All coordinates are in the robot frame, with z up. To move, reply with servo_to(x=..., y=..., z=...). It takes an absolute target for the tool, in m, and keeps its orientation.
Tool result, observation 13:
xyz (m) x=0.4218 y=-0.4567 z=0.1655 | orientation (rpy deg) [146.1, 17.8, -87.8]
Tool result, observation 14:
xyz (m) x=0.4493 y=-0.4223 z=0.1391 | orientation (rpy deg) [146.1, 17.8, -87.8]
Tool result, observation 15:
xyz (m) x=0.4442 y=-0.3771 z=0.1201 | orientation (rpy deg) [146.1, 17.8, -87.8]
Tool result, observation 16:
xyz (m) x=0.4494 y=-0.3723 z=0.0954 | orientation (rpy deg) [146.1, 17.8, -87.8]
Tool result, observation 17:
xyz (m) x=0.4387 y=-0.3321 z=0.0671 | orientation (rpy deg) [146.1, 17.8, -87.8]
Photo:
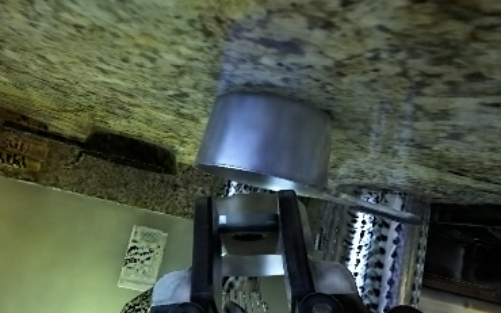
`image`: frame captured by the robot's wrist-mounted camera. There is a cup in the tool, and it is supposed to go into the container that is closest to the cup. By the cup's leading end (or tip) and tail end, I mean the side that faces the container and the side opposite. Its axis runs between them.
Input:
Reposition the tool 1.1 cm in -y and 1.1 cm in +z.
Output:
servo_to(x=0.4387, y=-0.3431, z=0.0781)
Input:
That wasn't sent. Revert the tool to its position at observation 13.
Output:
servo_to(x=0.4218, y=-0.4567, z=0.1655)
